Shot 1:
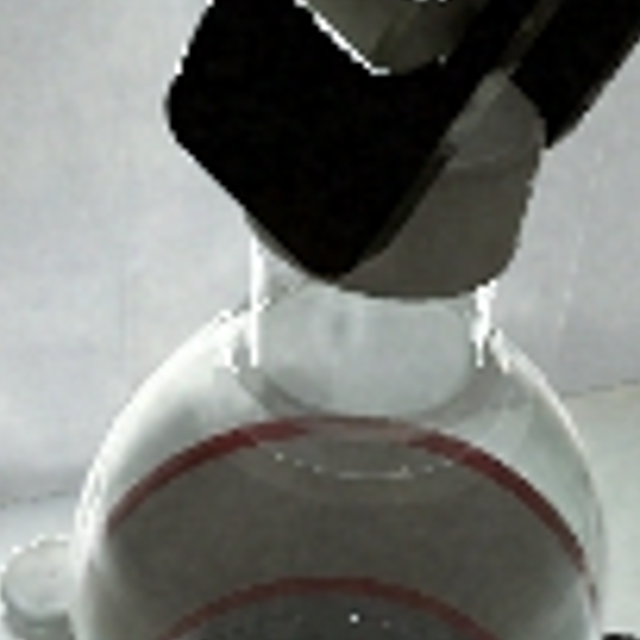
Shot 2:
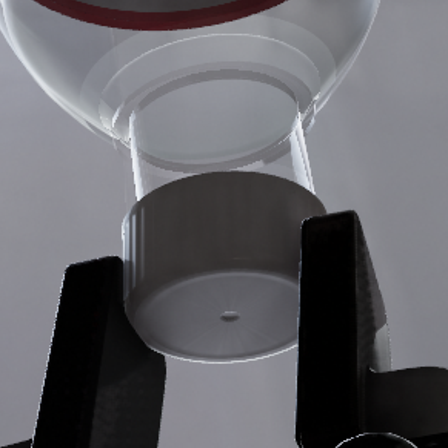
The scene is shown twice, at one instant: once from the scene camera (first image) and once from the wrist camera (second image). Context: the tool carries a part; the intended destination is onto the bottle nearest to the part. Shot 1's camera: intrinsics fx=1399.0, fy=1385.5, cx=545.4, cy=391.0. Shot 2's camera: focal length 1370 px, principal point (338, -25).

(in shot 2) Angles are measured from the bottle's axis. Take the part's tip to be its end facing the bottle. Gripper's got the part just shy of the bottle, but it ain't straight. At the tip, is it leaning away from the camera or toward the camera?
Away
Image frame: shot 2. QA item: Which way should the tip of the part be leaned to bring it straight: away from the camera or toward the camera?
The tip should be leaned 4° toward the camera.
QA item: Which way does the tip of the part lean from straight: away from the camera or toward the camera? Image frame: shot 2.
The tip leans 4° away from the camera.
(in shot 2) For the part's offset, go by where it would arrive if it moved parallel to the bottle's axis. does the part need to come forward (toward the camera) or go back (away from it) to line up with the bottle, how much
forward, 0.6 mm
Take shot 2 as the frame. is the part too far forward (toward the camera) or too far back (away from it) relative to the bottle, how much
too far back, 0.6 mm
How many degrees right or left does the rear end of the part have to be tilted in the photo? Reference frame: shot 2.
5° right.
